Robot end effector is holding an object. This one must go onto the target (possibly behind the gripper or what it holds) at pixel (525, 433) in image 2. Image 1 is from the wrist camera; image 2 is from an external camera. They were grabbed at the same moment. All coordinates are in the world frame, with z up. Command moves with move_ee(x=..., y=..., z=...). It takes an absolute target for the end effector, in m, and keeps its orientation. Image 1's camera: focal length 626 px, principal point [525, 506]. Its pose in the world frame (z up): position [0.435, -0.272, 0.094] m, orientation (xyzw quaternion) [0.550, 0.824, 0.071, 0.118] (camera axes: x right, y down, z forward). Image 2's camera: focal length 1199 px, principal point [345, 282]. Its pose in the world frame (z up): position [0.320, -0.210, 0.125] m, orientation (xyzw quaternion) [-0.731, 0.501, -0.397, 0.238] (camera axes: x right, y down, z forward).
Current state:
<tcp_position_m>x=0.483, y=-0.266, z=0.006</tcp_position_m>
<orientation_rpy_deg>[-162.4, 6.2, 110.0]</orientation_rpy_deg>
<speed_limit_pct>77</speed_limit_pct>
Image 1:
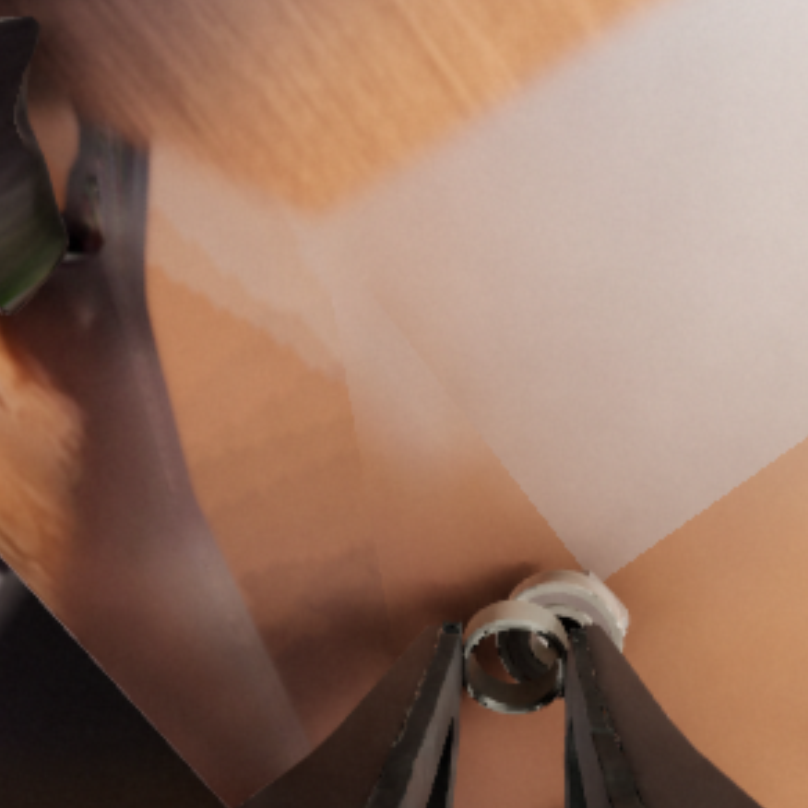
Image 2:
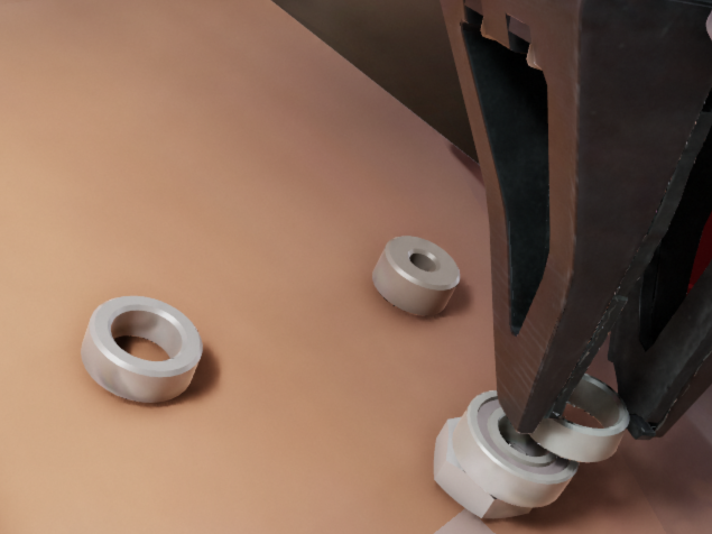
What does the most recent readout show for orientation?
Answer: [-162.4, 6.2, 110.0]

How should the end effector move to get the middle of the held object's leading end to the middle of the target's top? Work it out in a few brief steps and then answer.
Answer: Now at x=0.483, y=-0.266, z=0.006
Move by x=-0.002, y=0.007, z=-0.003
x: 0.483 - 0.002 = 0.481
y: -0.266 + 0.007 = -0.259
z: 0.006 - 0.003 = 0.003
So: move_ee(x=0.481, y=-0.259, z=0.003)
